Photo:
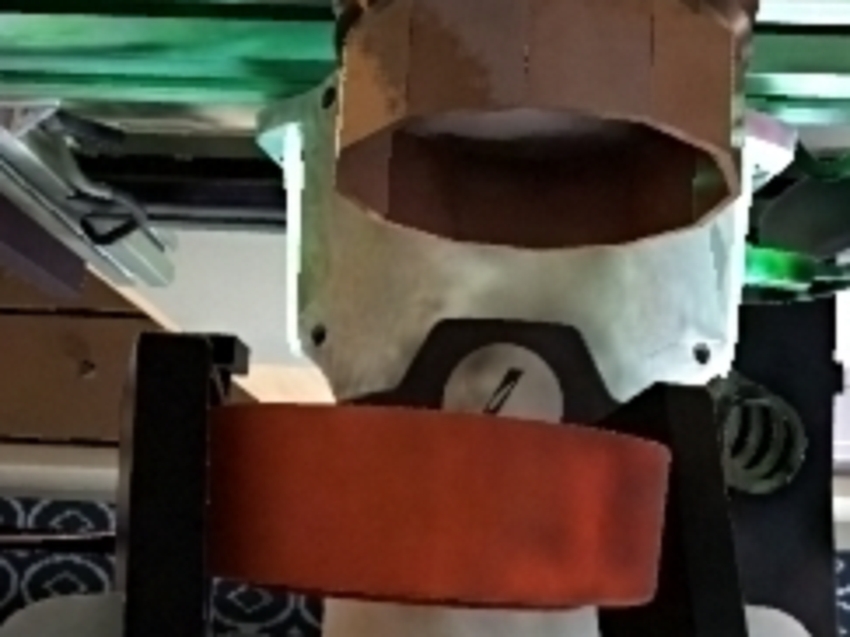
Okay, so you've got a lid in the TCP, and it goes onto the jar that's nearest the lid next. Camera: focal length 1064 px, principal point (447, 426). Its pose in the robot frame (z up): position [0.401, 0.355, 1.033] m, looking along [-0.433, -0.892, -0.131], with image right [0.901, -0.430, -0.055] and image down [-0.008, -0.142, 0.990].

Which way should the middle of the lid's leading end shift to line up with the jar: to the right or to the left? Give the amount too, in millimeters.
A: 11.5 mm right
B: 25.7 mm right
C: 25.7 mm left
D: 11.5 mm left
A
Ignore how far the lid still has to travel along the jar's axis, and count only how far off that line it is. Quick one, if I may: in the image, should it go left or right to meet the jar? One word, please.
right
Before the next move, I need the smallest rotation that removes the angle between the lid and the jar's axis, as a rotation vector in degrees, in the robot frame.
[-1, 2, 0]
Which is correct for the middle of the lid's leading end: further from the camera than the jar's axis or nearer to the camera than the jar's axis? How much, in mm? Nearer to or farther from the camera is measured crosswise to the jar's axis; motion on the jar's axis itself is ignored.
Nearer, 2.5 mm
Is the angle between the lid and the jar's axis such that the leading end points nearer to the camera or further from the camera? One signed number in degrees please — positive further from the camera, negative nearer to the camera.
-2
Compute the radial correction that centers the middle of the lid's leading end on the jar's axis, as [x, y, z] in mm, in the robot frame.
[9.4, -7.0, 0.0]
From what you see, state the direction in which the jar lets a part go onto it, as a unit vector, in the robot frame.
[0.00, 0.00, -1.00]
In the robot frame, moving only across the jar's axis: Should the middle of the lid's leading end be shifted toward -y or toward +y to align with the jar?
-y
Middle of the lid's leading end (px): (425, 436)
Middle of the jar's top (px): (533, 191)
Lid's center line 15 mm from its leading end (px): (415, 564)
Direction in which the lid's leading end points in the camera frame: [0.07, -0.99, 0.10]
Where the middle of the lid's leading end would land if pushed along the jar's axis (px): (440, 180)
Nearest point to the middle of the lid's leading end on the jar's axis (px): (521, 444)
